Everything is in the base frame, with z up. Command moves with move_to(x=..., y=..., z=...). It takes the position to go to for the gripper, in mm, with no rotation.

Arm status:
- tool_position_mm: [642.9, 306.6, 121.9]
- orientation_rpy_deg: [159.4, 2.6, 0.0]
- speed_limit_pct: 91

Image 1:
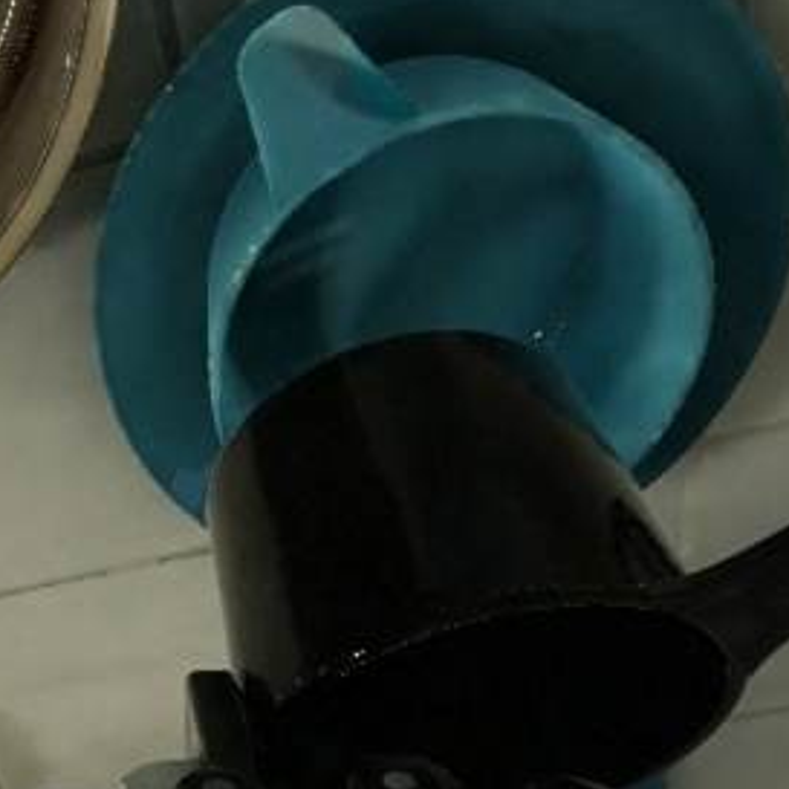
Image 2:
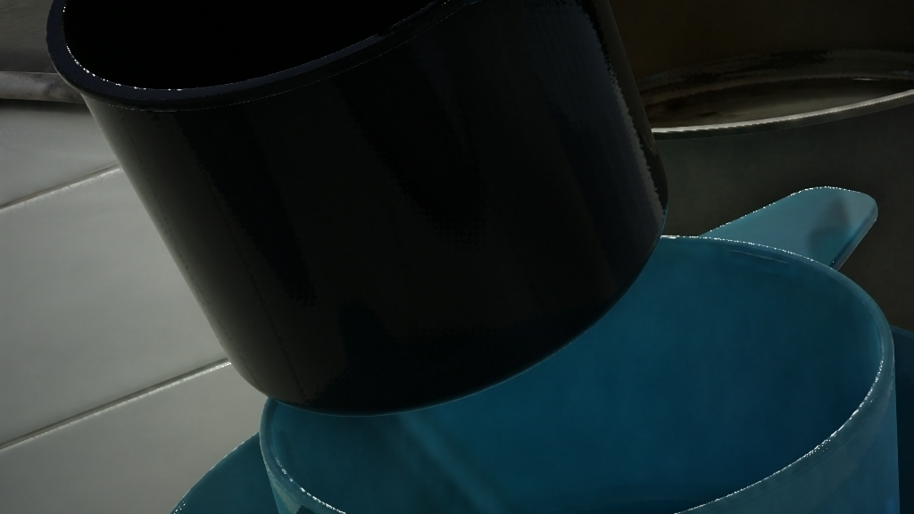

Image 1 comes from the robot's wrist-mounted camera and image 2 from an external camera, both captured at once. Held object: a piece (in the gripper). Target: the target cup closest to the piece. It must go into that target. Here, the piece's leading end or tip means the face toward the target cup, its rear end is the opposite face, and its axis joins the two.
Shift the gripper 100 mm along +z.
move_to(x=642.9, y=306.6, z=221.9)
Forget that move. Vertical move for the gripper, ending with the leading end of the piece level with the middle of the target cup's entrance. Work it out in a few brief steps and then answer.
Now at [642.9, 306.6, 121.9]
Move by [0.0, 0.0, -15.2]
x: 642.9 + 0.0 = 642.9
y: 306.6 + 0.0 = 306.6
z: 121.9 - 15.2 = 106.7
Answer: move_to(x=642.9, y=306.6, z=106.7)
